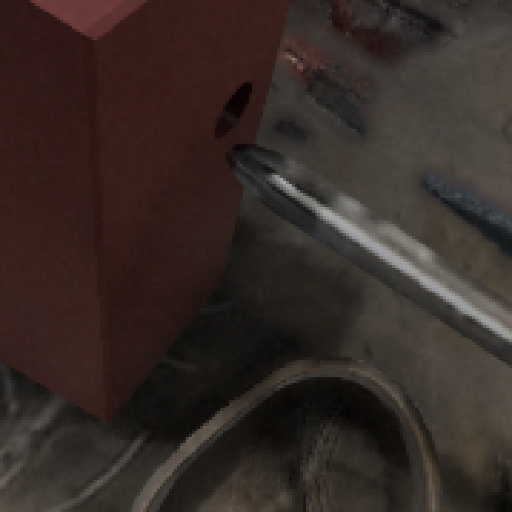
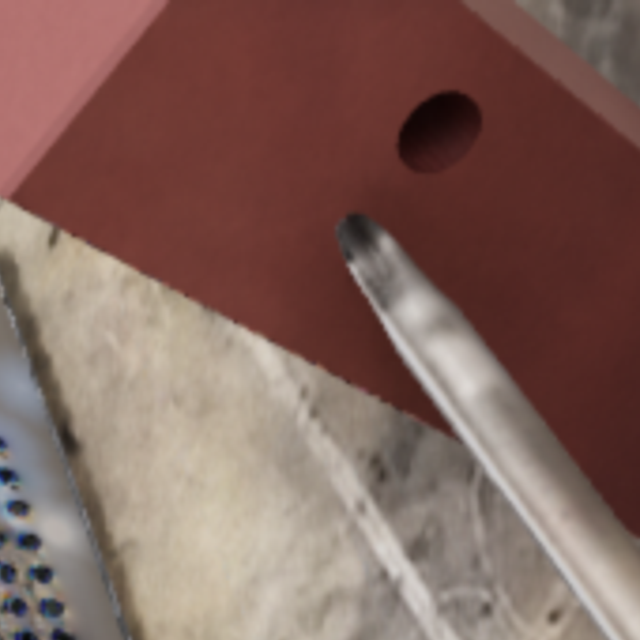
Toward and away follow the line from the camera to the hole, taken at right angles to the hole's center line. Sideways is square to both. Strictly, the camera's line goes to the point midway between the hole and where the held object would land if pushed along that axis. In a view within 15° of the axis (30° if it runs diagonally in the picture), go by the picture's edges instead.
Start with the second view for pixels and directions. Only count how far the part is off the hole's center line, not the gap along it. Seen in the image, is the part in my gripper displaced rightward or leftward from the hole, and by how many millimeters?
Leftward, 9.3 mm
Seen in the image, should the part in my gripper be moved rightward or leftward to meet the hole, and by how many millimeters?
Rightward, 9.3 mm
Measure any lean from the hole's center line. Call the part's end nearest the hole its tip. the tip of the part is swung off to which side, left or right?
right
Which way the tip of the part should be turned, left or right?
It should be turned to the left.
